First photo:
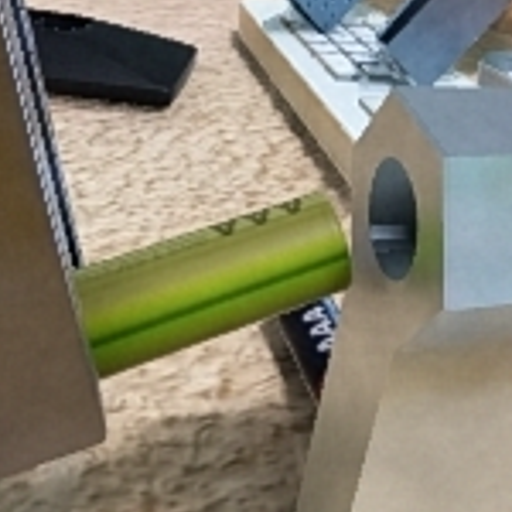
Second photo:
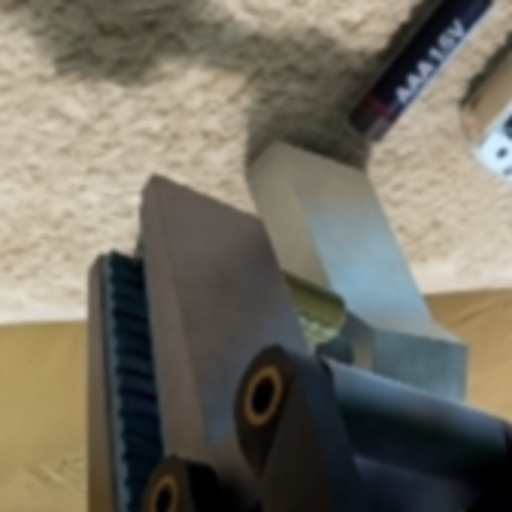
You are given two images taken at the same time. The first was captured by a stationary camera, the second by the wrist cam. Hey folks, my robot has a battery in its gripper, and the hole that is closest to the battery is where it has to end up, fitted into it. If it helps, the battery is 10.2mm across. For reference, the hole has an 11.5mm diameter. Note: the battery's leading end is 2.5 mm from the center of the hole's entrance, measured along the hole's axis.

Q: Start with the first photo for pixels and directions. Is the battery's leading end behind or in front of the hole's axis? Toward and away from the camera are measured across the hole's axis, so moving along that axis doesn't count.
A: Behind
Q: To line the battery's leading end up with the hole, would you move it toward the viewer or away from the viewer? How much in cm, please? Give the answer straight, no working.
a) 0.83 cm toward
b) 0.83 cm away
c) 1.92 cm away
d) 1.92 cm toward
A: a
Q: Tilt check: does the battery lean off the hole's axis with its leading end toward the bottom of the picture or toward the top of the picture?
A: Up
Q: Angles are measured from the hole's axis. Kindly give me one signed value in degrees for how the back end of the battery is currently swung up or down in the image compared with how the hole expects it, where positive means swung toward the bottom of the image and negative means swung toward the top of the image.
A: +15°
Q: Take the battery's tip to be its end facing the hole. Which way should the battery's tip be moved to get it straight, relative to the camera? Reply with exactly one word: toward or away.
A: away
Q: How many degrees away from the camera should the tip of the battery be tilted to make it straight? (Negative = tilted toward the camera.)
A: 8°
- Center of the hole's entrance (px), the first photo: (391, 218)
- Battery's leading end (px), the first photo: (337, 237)
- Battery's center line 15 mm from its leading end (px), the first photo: (192, 288)
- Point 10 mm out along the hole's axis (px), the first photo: (290, 224)
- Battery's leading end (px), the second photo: (332, 318)
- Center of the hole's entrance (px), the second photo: (332, 360)
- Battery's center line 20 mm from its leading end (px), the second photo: (249, 283)
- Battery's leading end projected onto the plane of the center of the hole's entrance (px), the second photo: (340, 320)
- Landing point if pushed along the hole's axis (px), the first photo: (360, 236)
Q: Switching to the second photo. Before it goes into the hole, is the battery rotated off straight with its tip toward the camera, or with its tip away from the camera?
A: It's rotated with its tip toward the camera.
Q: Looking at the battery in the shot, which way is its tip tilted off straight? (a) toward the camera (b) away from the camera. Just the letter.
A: a
